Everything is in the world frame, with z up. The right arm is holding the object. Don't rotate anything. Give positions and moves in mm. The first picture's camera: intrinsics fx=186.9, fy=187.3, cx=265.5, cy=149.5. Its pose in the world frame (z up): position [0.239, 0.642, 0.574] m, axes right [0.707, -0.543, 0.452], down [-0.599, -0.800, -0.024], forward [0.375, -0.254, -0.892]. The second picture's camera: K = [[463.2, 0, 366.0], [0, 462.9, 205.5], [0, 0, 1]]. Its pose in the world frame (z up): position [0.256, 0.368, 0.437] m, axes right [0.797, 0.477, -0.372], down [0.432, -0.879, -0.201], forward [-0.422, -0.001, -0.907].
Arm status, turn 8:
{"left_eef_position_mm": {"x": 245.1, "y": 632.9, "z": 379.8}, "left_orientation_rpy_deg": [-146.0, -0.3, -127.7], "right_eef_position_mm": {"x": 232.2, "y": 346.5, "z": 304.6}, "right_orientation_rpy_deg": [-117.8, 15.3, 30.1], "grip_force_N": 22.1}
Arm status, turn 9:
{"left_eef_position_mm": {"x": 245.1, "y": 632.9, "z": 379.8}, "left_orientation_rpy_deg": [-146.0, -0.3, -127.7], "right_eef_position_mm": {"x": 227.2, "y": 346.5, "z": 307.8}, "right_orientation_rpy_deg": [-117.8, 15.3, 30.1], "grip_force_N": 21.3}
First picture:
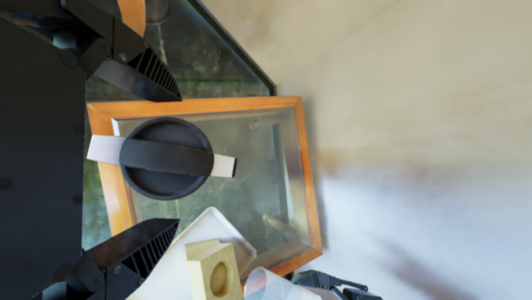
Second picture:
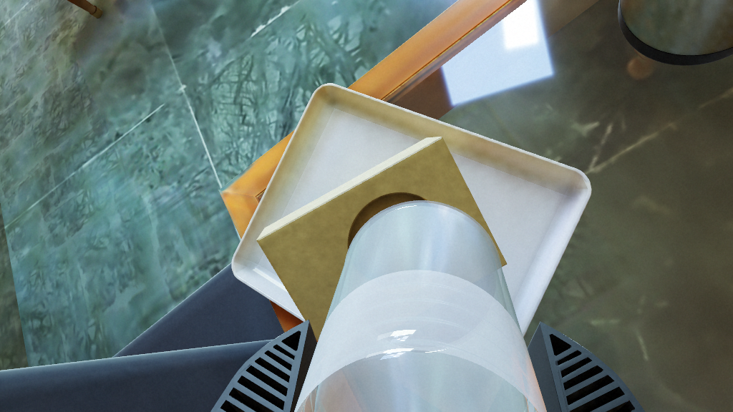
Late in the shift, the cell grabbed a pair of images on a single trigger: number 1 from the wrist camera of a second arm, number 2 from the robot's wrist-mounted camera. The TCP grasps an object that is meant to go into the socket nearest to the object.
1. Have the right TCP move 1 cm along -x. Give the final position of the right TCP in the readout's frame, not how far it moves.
{"x": 217.2, "y": 346.5, "z": 307.8}

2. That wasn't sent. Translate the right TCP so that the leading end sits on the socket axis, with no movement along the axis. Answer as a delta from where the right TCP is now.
{"x": 9.3, "y": -2.4, "z": -6.4}
